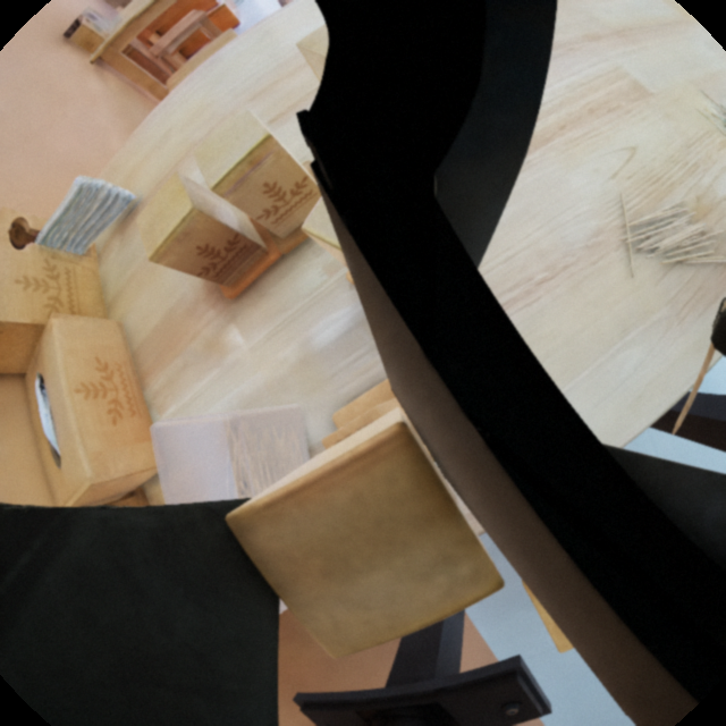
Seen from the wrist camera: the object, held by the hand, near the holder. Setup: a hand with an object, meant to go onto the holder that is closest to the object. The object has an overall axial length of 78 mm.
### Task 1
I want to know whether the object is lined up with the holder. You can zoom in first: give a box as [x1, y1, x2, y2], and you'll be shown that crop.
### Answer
[160, 370, 450, 660]
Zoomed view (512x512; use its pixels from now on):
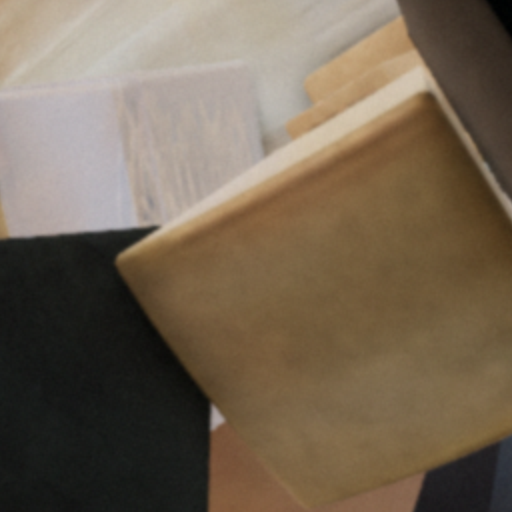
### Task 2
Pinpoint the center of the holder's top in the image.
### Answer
(362, 148)
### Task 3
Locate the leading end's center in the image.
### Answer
(392, 185)
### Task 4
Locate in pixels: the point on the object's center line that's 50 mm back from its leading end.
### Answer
(378, 259)
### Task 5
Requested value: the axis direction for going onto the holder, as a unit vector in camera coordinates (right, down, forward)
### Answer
[0.29, 0.02, 0.96]
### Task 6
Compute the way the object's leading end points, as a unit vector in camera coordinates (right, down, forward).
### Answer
[0.10, 0.10, 0.99]
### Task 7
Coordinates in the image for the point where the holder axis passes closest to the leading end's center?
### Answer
(355, 153)
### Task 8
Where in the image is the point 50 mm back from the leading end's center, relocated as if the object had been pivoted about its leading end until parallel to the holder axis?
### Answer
(317, 277)
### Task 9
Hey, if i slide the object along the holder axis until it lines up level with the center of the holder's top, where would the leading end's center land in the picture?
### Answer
(397, 179)
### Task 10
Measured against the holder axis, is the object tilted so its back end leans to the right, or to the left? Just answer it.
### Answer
right
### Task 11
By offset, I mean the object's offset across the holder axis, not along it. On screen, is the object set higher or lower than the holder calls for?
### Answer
lower
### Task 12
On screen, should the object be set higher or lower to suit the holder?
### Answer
higher
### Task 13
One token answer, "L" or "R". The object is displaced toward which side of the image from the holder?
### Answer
R
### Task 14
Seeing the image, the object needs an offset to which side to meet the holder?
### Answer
The left
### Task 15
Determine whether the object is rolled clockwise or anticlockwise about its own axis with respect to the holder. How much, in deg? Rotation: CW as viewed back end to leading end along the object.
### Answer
0 degrees
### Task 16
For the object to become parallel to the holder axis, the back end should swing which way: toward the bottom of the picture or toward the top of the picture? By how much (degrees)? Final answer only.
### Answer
down, 5 degrees
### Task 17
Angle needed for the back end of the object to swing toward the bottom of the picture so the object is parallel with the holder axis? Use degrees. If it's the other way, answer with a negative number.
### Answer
5
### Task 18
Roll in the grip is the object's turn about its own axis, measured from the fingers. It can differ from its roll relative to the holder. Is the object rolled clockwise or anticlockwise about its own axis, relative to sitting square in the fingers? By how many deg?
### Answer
0 degrees
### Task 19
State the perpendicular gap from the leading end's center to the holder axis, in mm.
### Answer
11.6 mm
